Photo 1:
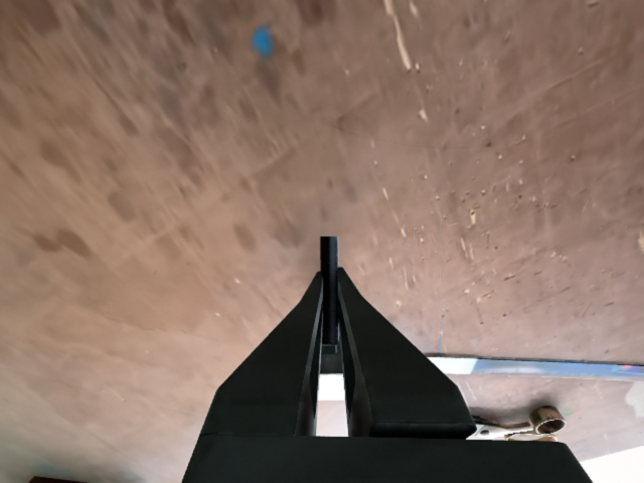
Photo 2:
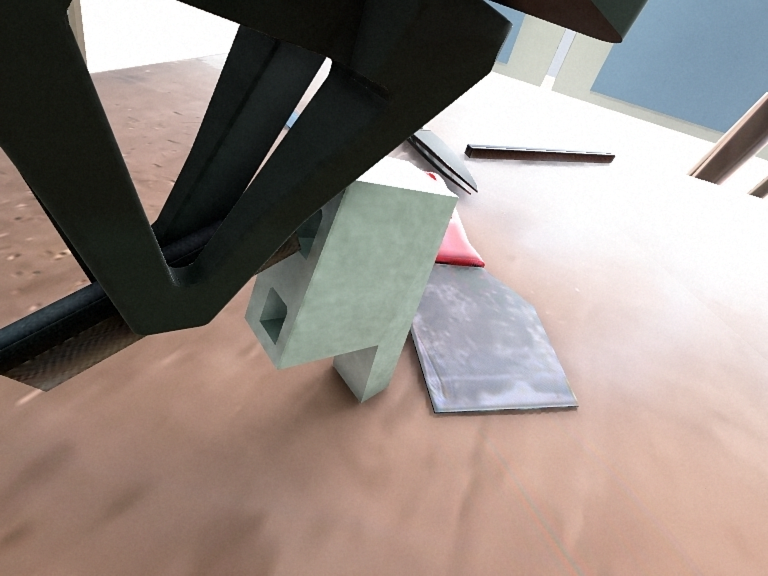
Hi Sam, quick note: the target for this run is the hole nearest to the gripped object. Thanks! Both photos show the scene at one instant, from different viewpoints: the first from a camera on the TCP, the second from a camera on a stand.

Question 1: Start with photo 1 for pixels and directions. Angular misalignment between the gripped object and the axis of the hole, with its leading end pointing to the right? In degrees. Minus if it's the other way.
1
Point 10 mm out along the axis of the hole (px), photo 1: (327, 332)
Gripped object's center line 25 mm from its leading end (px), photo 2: (180, 275)
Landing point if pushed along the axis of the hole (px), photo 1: (330, 342)
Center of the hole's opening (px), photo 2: (304, 225)
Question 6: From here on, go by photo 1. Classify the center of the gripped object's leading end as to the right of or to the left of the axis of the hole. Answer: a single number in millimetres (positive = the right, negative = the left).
1.5
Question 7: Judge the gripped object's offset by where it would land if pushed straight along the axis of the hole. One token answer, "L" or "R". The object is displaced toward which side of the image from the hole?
R
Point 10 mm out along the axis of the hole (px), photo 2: (265, 223)
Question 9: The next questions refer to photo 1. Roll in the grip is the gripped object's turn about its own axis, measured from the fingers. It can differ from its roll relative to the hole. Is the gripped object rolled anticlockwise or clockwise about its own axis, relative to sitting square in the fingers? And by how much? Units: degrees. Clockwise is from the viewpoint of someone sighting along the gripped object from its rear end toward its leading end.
7° clockwise
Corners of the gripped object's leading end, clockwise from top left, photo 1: (323, 333), (339, 334), (338, 345), (320, 343)
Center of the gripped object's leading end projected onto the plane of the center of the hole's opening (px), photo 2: (301, 221)
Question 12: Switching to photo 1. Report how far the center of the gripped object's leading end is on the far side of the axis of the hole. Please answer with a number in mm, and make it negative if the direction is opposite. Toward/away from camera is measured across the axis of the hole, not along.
0.0
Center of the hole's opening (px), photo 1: (327, 342)
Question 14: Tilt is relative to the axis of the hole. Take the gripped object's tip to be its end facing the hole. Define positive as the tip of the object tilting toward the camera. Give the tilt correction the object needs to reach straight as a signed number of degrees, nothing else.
-35
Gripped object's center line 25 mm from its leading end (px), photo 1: (330, 294)
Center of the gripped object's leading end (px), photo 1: (330, 338)
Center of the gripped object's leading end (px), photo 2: (286, 221)
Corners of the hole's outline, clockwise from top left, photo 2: (302, 190), (324, 212), (306, 260), (286, 237)
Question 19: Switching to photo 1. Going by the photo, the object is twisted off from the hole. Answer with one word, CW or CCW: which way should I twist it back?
CCW
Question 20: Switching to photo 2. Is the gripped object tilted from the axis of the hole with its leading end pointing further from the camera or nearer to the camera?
Nearer
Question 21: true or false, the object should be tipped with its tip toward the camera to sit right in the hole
false
